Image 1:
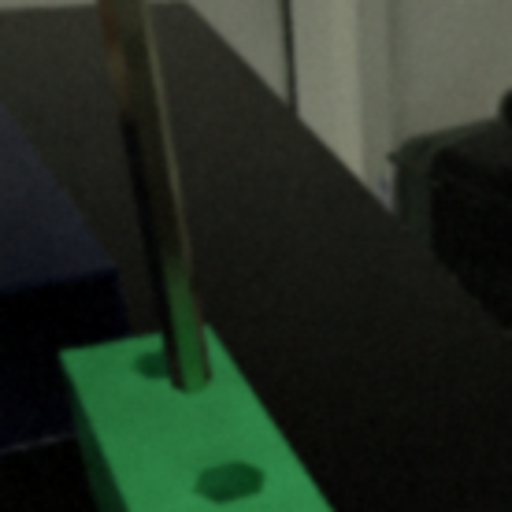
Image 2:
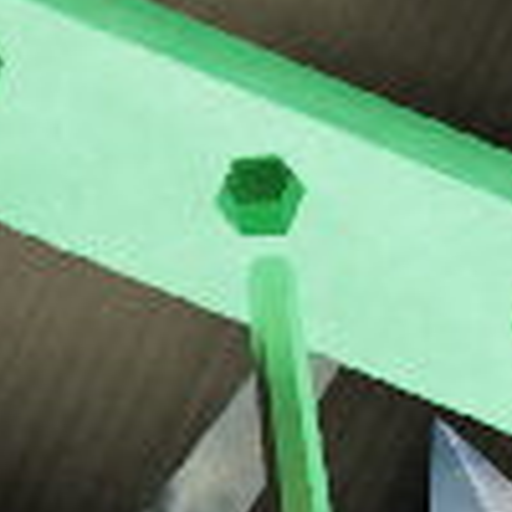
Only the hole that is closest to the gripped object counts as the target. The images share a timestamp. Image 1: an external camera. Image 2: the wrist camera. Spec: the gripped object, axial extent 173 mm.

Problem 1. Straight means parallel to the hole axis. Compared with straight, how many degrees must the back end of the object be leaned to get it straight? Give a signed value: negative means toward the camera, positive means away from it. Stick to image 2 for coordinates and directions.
+2°
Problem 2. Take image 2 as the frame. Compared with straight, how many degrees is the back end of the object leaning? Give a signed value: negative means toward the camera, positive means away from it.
-2°
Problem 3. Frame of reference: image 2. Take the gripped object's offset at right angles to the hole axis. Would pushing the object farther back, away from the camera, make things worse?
Yes
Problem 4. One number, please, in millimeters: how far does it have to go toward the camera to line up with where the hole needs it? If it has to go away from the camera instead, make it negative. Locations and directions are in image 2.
+3.4 mm
